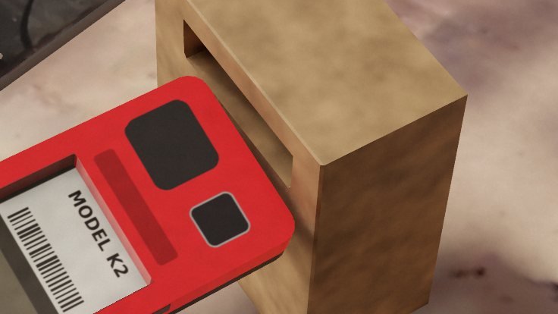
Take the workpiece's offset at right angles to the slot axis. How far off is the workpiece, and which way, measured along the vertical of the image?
13.0 mm toward the bottom
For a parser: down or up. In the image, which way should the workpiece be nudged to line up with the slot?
up
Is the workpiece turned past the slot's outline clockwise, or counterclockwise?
clockwise
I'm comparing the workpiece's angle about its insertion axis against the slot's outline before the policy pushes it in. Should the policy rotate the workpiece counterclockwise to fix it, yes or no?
Yes.
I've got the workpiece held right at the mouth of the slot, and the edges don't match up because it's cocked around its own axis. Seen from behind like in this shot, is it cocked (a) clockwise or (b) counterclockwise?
a
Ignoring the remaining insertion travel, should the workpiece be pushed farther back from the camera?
No.
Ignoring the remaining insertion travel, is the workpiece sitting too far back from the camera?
Yes.
